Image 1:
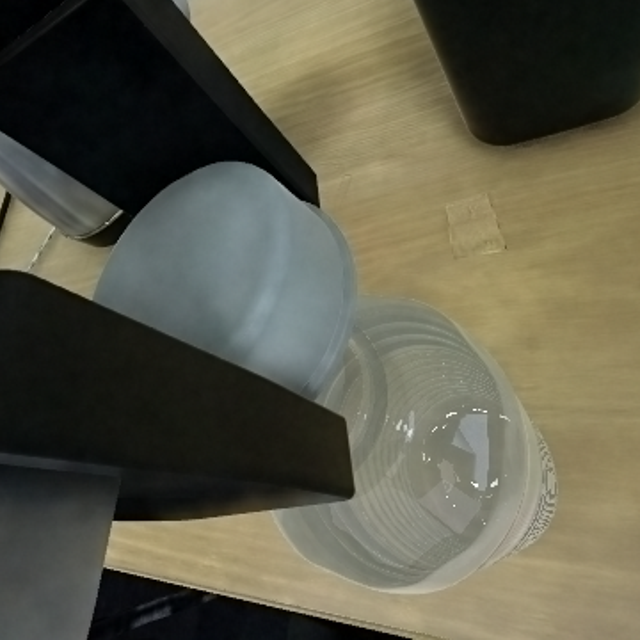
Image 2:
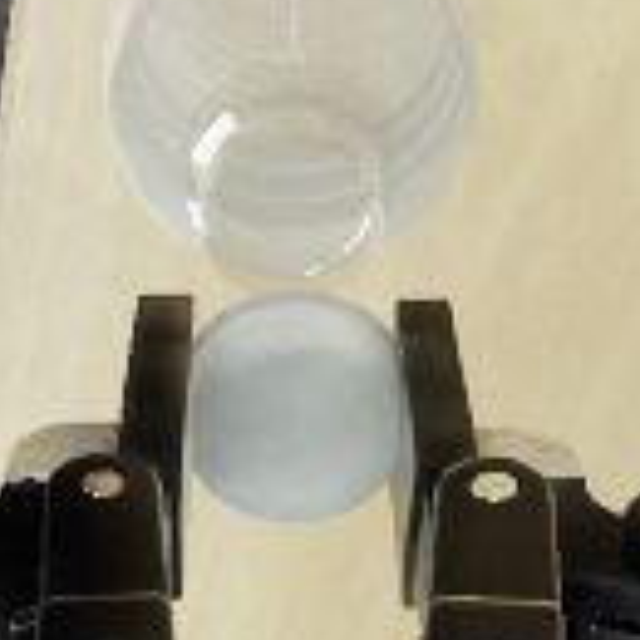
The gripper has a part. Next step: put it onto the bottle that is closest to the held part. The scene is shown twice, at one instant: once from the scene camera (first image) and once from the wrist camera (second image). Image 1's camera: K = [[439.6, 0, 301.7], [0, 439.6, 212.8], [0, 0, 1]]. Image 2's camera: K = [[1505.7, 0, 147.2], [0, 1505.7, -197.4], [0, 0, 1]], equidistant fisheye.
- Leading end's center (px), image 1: (248, 308)
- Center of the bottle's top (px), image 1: (296, 389)
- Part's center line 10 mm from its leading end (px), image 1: (188, 276)
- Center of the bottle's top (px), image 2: (291, 201)
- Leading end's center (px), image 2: (294, 388)
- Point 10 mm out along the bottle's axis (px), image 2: (290, 235)
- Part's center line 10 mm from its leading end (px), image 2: (294, 430)
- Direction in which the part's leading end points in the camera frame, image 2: [0.08, -0.16, 0.98]
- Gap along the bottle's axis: 31.0 mm
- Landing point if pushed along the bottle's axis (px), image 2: (295, 266)
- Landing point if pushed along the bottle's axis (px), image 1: (351, 370)
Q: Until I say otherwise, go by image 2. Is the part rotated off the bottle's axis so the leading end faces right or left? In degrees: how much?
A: Left, 0.8°
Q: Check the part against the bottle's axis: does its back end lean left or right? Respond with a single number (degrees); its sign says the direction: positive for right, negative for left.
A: +0.8
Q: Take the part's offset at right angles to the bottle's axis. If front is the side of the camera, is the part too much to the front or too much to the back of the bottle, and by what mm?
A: Too much to the back, 10.9 mm.
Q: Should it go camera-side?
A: Yes.
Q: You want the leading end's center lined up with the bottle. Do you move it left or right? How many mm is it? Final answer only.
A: Left, 0.7 mm
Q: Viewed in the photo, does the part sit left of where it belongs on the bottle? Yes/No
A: No
